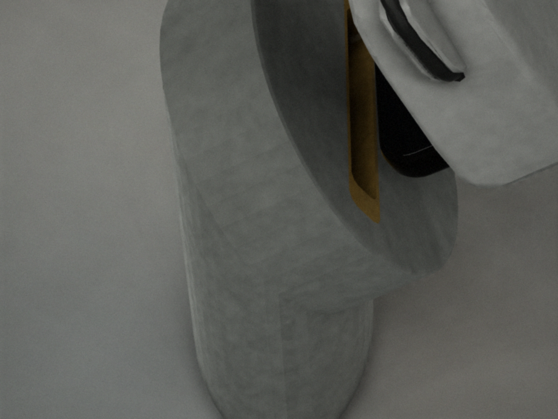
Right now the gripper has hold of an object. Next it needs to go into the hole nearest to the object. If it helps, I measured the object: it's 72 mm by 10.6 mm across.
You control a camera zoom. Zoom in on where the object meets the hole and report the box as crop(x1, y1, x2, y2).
crop(180, 0, 520, 340)
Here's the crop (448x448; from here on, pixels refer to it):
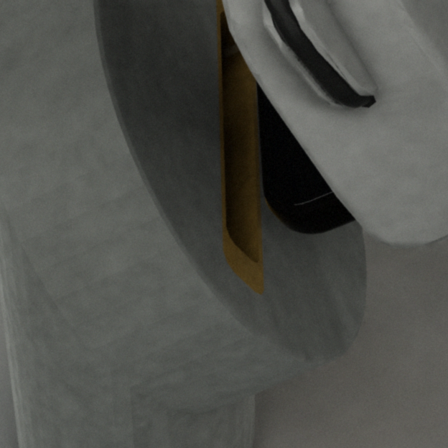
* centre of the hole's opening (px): [239, 132]
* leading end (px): [265, 127]
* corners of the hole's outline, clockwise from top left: [219, 5], [250, 37], [259, 267], [226, 236]
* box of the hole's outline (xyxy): [219, 5, 259, 267]
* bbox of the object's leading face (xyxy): [250, 29, 280, 229]
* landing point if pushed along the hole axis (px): [242, 137]

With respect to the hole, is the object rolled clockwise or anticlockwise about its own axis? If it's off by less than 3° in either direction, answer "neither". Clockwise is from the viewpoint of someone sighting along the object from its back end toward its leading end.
neither

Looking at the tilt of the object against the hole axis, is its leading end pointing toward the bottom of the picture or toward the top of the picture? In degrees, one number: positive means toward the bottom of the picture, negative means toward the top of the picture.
-2

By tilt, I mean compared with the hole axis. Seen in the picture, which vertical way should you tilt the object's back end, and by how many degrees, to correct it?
Up, 2°

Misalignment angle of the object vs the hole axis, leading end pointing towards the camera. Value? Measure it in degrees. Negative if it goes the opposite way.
2

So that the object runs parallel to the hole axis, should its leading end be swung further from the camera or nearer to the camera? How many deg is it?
further, 2°

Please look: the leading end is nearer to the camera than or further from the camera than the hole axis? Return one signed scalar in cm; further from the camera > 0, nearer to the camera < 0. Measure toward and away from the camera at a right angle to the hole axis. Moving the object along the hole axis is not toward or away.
0.07
